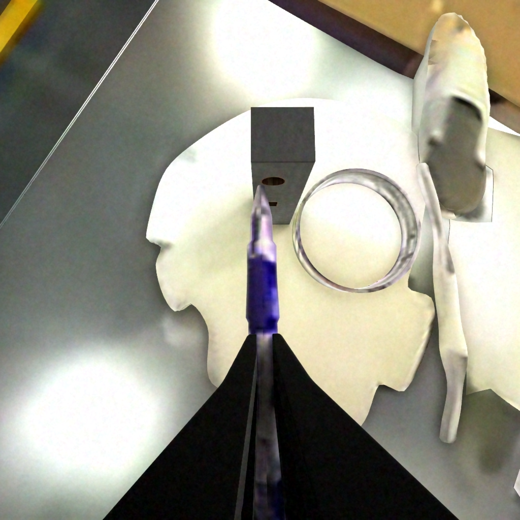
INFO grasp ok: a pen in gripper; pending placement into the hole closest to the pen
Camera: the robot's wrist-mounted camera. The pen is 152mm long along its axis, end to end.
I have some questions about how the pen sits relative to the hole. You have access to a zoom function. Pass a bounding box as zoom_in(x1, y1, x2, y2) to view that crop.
zoom_in(190, 160, 330, 300)
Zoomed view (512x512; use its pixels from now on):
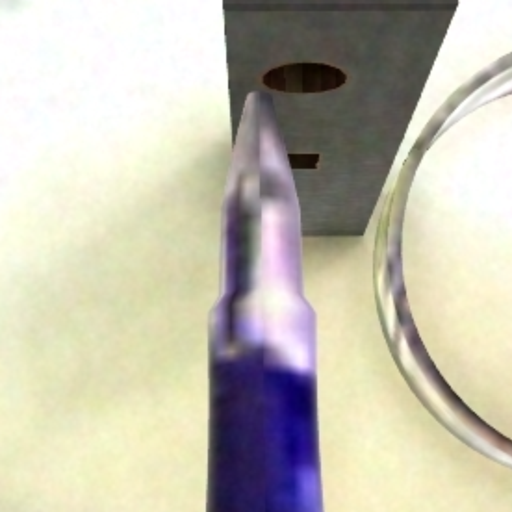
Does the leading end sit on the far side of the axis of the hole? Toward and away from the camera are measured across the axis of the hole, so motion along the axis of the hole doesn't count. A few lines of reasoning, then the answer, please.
Leading end at (258, 95), hole at (304, 79)
Gap along the axis ≈ 3.5 mm
Pushed straight in, it lands at (258, 66)
Its miss has a component of 13.5 px to the near side
Scale that way ≈ 3.44 px/mm
Offset = 13.5 / 3.44 = 3.9 mm
So: no
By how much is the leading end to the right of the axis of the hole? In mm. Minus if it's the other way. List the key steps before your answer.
Leading end at (258, 95), hole at (304, 79)
Gap along the axis ≈ 3.5 mm
Pushed straight in, it lands at (258, 66)
Its miss has a component of 45.5 px left
Scale that way ≈ 8.44 px/mm
Offset = 45.5 / 8.44 = 5.4 mm
So: -5.4
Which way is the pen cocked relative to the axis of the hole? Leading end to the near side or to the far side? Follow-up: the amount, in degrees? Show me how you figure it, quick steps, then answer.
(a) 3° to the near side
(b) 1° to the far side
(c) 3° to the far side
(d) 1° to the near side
Leading end at (258, 95)
30 mm back along its center line: (264, 348)
If it were straight, that would be at (260, 351)
The difference has a component of 1.9 px to the near side
At about 1.27 px/mm, that's 1.9 / 1.27 = 1.5 mm
Its back end leans asin(1.5 / 30) = 3° that way, so its leading end points to the far side
So: c
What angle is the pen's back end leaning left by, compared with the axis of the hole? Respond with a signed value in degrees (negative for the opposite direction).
-1
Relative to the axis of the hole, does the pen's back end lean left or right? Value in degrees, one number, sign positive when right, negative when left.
1
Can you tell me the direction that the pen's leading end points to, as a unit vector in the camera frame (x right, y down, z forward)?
[-0.02, -0.98, 0.18]
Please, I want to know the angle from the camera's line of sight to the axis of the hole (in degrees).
67°
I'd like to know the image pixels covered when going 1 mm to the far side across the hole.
3.3
